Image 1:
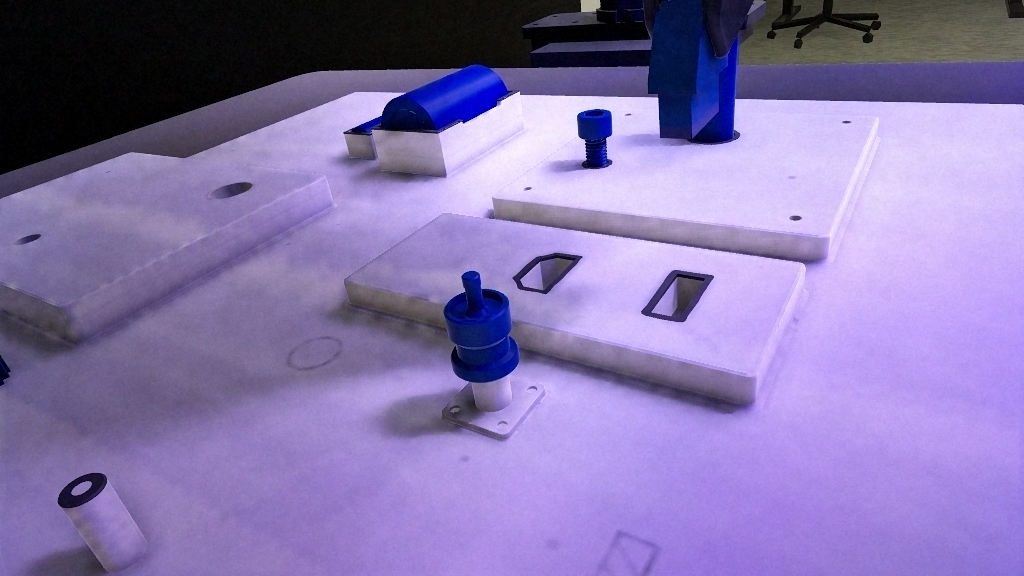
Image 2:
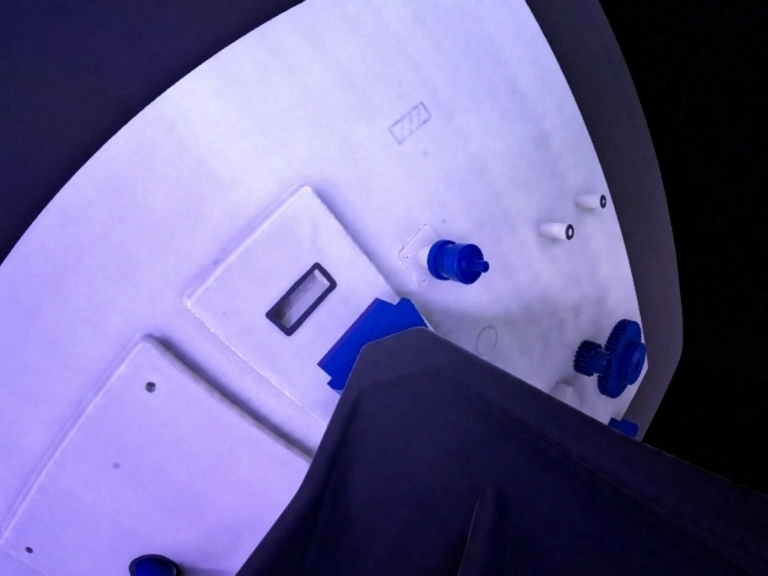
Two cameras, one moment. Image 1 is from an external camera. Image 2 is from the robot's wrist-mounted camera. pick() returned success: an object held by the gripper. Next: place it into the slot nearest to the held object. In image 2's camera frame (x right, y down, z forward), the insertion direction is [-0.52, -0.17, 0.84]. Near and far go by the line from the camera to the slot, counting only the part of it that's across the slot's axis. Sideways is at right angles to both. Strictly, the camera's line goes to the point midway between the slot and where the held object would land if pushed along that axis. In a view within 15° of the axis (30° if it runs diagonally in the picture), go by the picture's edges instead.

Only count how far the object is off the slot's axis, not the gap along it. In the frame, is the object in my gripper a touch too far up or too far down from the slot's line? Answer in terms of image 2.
down
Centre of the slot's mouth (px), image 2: [302, 299]

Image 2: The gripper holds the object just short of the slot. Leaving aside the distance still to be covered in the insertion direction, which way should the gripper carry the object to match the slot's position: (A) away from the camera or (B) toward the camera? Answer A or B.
A

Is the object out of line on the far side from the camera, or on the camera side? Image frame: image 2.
On the camera side, 2 mm.

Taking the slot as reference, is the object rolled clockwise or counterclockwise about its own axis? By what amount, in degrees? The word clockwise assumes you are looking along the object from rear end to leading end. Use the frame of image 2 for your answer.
Counterclockwise, 1 degree
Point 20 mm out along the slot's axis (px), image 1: [678, 220]
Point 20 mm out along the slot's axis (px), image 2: [328, 314]
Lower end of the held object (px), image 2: [356, 340]
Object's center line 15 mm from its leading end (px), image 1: [689, 50]
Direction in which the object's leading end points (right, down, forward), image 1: [0.15, 0.85, 0.50]
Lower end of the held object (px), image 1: [690, 124]
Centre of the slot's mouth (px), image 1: [678, 294]
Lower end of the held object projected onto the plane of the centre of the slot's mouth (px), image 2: [293, 300]
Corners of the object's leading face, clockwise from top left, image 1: [659, 138], [689, 111], [718, 111], [691, 139]
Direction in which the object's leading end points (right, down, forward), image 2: [-0.53, -0.18, 0.83]
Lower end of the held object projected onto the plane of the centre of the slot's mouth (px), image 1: [688, 291]
